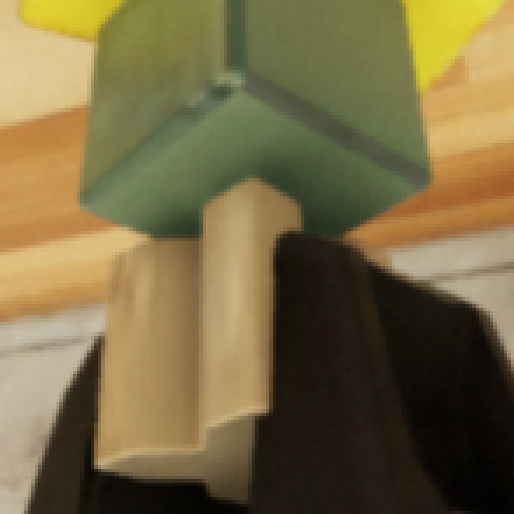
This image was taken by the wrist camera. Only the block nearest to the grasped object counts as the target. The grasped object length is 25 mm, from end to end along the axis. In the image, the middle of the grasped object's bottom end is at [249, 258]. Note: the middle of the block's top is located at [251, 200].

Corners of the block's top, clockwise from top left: [72, 212], [235, 73], [440, 187], [262, 287]
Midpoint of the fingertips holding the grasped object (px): [251, 322]
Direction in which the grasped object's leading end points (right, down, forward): [0.00, -0.84, 0.54]
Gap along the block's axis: 2.5 mm
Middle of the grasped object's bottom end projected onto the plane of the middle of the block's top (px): [249, 241]
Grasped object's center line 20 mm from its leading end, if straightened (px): [252, 421]
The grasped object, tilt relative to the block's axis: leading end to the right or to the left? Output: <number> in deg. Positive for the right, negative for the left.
-1
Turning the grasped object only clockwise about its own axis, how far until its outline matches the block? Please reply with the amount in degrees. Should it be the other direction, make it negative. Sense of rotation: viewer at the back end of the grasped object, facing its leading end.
-6
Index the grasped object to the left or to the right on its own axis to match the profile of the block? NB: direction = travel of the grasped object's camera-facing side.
Left
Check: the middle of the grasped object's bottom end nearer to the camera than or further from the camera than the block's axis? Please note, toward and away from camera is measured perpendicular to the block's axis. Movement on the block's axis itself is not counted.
Further
